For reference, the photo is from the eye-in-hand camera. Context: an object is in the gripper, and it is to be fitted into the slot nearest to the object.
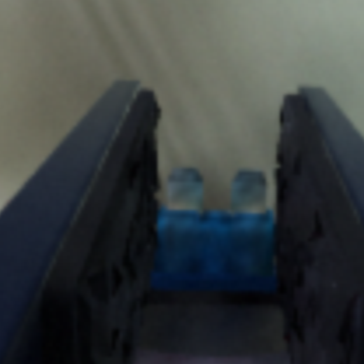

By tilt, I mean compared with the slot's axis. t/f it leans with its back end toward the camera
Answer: true
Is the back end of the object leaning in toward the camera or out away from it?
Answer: toward
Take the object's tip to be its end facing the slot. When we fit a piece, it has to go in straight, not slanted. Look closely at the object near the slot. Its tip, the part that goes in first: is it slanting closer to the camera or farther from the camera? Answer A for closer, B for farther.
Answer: B
